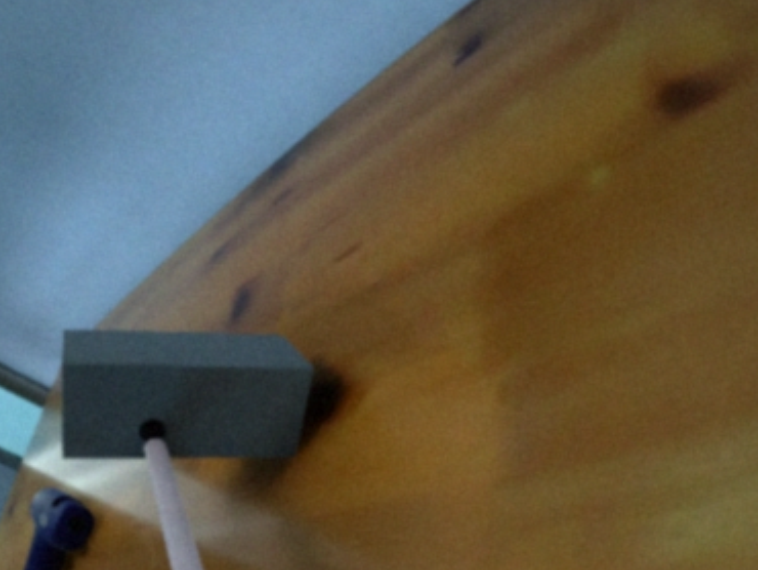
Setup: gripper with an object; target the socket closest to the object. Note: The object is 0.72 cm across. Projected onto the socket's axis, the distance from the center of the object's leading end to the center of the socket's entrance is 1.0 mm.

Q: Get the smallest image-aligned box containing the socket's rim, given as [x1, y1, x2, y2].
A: [138, 419, 165, 443]
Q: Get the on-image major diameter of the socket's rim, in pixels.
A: 27 px
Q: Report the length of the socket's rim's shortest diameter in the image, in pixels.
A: 23 px
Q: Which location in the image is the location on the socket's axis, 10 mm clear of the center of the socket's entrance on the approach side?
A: (156, 446)
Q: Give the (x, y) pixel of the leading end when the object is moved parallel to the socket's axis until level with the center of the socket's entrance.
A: (154, 445)
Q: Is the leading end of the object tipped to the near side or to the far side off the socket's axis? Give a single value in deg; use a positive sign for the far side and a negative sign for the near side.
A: 1
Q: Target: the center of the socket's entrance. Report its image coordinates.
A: (152, 431)
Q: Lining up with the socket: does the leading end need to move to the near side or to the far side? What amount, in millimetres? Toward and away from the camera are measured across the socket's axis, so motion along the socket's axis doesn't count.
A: near side, 5.5 mm
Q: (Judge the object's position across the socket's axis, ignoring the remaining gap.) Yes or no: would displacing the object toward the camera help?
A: Yes
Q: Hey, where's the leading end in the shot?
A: (154, 447)
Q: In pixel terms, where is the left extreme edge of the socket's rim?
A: (139, 434)
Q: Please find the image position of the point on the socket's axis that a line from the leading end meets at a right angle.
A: (152, 432)
